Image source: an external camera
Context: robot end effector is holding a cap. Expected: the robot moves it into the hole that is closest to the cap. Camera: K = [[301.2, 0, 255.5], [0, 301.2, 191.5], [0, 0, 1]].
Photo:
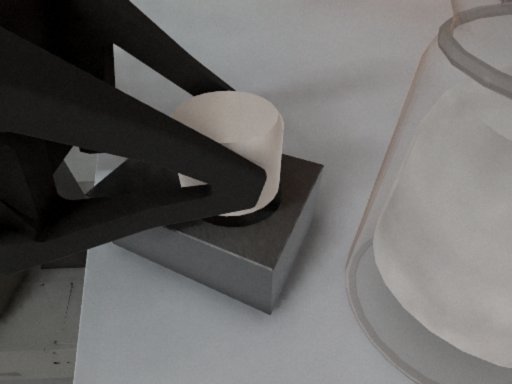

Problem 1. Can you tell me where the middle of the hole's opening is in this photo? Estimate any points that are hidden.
(233, 190)
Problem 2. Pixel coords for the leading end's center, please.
(230, 181)
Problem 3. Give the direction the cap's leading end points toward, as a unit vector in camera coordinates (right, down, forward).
[0.01, 0.72, 0.70]
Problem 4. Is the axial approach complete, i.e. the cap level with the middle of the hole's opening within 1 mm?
No
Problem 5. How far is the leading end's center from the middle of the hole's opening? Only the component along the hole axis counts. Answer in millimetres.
14 mm
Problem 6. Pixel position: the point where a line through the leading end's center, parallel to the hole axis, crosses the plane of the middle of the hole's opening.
(232, 205)
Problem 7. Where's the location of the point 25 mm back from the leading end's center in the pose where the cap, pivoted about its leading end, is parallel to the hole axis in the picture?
(224, 125)
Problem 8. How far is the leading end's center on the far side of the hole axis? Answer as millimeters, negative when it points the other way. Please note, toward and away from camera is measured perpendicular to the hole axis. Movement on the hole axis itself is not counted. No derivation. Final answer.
-9
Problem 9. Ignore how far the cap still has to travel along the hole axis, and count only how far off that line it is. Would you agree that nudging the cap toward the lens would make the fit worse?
Yes
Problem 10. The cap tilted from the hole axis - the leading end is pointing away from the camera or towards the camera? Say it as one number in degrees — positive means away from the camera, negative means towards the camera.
-1
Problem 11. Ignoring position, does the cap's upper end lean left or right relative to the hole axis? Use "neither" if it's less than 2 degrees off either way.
neither
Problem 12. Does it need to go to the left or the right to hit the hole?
right
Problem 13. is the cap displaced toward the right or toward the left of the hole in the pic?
toward the left
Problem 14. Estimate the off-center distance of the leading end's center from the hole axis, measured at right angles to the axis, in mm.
9 mm
